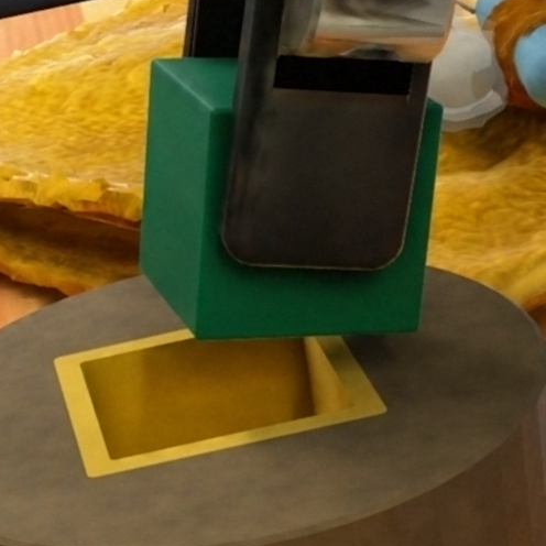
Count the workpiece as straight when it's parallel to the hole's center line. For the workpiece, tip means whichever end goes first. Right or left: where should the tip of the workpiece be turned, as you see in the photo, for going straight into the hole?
right

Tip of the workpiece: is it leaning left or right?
Left.

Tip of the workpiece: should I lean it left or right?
Right.

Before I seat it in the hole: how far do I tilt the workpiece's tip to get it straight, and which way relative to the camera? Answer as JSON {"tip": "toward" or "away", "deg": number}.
{"tip": "away", "deg": 4}

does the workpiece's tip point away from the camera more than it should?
no

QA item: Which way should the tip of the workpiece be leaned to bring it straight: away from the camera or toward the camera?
The tip should be leaned 4° away from the camera.

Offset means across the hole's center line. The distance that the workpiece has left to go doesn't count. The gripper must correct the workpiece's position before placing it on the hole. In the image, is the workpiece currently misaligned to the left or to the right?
To the right

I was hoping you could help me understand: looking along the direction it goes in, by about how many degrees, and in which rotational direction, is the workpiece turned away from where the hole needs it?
6° counterclockwise

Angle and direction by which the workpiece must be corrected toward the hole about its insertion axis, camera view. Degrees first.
6° clockwise

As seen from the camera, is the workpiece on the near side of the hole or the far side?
far

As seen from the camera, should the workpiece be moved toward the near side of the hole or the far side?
near
